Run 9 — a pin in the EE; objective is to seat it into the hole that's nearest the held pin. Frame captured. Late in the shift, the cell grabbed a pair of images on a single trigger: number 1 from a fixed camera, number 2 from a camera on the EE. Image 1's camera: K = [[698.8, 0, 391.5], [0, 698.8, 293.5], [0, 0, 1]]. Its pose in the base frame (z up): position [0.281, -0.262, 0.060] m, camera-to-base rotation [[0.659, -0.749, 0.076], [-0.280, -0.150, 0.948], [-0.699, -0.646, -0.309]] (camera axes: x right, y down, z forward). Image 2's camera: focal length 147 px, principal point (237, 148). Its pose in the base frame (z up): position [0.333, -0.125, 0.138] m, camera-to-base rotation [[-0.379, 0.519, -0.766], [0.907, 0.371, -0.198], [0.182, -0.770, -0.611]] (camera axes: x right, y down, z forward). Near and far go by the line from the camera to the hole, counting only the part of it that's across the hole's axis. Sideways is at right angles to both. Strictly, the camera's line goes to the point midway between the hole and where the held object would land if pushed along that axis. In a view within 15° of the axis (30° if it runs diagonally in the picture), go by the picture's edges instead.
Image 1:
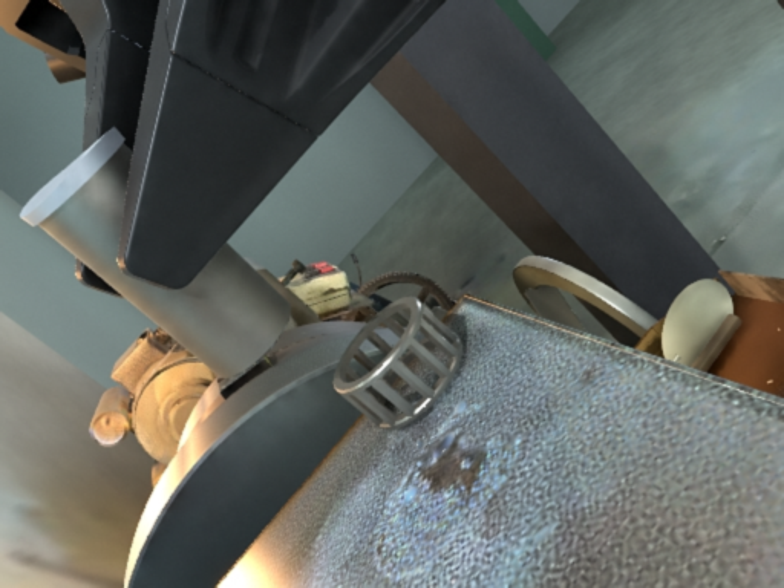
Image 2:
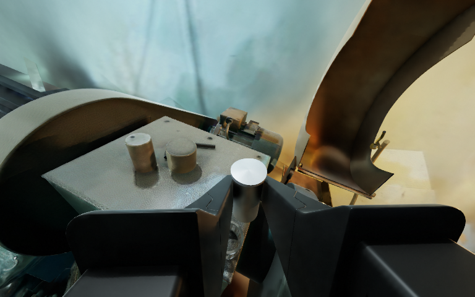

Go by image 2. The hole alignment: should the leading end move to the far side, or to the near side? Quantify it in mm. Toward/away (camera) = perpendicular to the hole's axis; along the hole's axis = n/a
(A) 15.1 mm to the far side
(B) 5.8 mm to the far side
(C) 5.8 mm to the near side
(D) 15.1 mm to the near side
D

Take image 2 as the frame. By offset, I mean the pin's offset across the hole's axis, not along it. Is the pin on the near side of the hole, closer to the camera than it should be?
No

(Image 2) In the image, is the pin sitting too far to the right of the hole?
Yes

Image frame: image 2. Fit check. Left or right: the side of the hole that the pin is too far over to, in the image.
Right

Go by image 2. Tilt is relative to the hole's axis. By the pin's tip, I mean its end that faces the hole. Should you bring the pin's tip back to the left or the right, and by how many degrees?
The left, 9°

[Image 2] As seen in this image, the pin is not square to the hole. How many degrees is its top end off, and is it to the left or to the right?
9 degrees, to the left
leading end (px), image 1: (255, 339)
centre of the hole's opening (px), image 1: (374, 342)
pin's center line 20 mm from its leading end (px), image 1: (179, 272)
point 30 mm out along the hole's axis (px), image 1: (262, 242)
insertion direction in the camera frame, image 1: [0.70, 0.65, 0.31]
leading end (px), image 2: (245, 210)
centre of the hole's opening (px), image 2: (228, 235)
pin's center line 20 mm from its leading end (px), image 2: (246, 195)
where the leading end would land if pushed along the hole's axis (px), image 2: (240, 221)
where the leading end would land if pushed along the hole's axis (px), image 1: (320, 393)

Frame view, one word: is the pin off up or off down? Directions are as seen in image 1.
down
